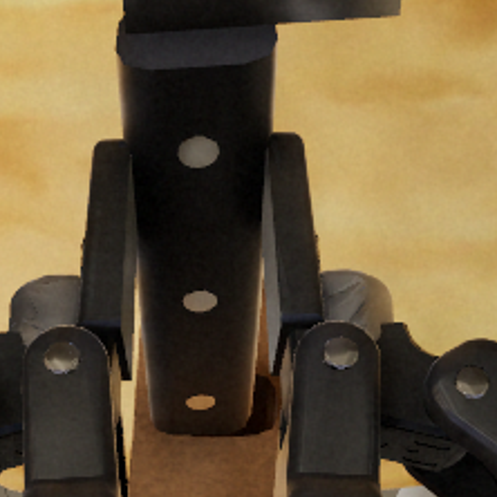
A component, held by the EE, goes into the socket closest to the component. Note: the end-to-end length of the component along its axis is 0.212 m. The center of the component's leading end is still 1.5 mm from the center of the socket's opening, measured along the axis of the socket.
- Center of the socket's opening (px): [224, 404]
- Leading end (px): [200, 402]
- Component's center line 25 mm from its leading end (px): [199, 351]
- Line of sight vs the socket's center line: 39 deg
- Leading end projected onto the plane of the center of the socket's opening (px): [200, 406]
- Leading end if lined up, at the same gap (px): [224, 400]
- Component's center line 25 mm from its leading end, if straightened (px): [198, 338]
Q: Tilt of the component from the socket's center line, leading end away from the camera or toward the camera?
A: Away
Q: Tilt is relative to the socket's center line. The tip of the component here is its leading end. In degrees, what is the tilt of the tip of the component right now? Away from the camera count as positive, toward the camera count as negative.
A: +9°
